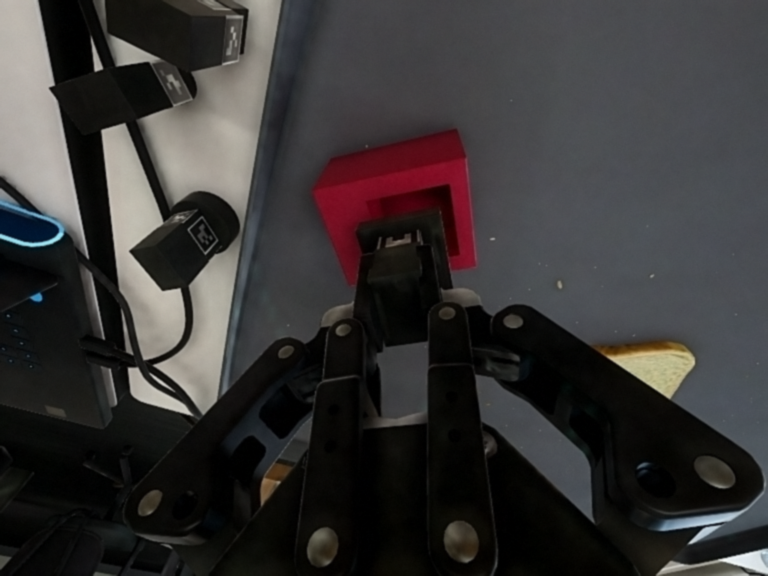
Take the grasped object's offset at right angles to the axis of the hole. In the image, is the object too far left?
Yes

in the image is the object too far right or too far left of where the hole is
too far left

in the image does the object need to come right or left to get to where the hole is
right

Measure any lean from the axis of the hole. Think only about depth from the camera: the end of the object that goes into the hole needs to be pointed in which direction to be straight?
Toward the camera

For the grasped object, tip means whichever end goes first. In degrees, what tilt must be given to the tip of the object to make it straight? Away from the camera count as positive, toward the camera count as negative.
-10°

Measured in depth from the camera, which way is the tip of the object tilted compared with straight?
Away from the camera

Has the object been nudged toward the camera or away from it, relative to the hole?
Away from it

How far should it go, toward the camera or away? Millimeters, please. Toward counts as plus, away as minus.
+8.9 mm
